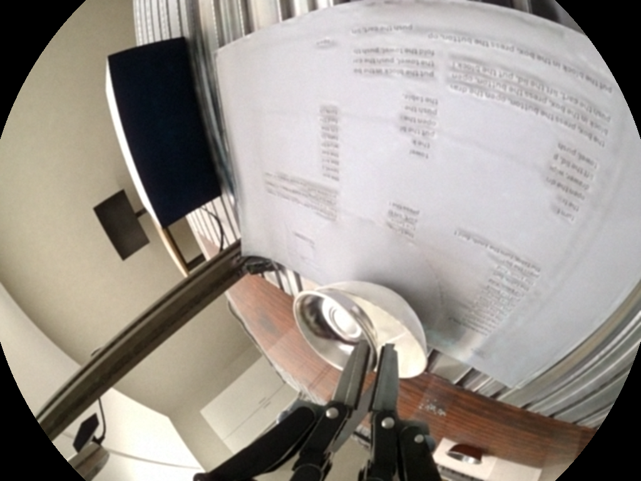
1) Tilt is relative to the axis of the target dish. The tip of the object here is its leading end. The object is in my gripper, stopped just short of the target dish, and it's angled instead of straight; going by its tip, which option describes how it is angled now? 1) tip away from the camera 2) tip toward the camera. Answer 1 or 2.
1
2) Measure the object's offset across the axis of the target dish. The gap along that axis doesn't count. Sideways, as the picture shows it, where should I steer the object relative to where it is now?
Further right
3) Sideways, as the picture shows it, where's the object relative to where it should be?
Too far left
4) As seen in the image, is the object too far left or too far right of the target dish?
Too far left
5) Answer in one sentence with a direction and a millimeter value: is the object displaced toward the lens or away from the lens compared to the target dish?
It is displaced 23 mm toward the lens.
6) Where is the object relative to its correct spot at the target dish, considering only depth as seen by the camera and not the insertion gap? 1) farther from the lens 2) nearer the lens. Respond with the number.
2
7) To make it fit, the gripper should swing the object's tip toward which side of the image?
Left
